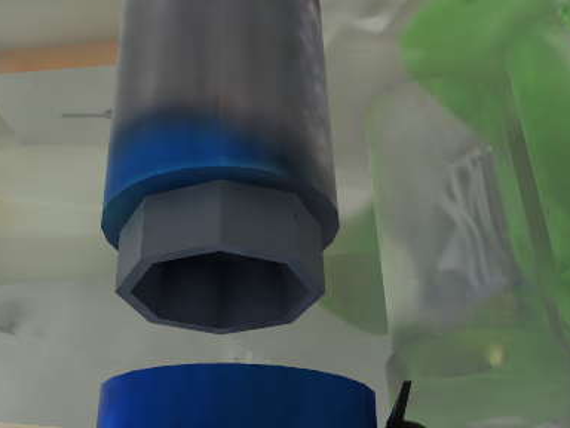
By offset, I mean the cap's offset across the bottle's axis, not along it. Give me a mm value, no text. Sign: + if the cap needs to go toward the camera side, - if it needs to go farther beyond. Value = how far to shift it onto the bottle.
2
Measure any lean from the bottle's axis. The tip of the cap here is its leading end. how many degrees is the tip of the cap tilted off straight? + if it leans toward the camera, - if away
+7°
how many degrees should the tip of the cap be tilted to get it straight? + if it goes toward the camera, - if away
-7°
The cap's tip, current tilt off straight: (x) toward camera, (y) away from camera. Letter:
x
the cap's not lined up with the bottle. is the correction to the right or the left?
to the left
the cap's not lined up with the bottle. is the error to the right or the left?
to the right
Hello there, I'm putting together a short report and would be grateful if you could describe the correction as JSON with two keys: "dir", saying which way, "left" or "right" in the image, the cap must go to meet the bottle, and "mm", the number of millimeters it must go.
{"dir": "left", "mm": 2}
